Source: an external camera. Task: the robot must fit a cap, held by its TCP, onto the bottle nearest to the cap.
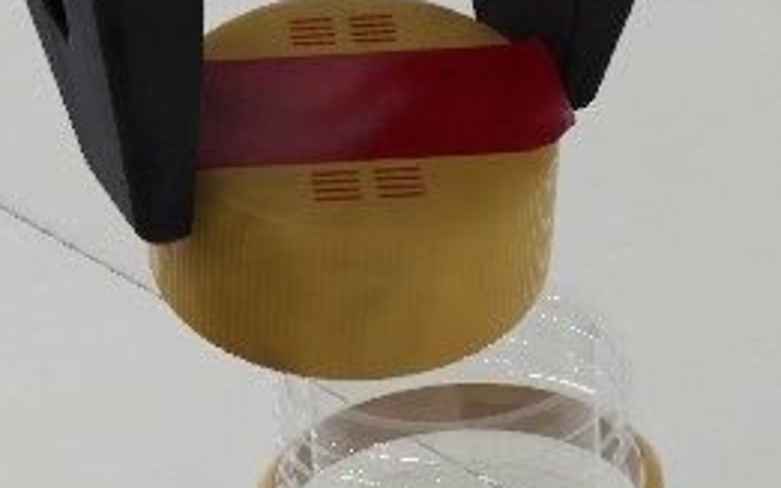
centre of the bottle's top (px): (449, 344)
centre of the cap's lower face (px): (348, 244)
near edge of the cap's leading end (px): (352, 381)
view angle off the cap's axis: 49 deg
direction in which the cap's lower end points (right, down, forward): [0.05, 0.67, 0.74]
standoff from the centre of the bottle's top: 8.1 mm
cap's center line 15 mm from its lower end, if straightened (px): (332, 58)
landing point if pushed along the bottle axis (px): (356, 339)
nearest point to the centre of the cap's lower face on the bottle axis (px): (442, 249)
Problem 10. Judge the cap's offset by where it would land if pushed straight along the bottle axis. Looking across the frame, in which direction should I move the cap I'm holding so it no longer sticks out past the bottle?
To the right.
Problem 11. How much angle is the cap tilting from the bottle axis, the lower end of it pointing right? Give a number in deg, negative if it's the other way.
-6
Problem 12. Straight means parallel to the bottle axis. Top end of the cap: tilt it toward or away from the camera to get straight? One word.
away
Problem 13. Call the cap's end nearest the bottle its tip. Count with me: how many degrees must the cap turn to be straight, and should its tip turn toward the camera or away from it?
13 degrees, toward the camera.
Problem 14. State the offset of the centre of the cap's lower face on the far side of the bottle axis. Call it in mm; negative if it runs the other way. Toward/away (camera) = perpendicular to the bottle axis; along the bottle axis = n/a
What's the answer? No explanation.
2.1
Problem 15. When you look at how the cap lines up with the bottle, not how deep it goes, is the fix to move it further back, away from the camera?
No
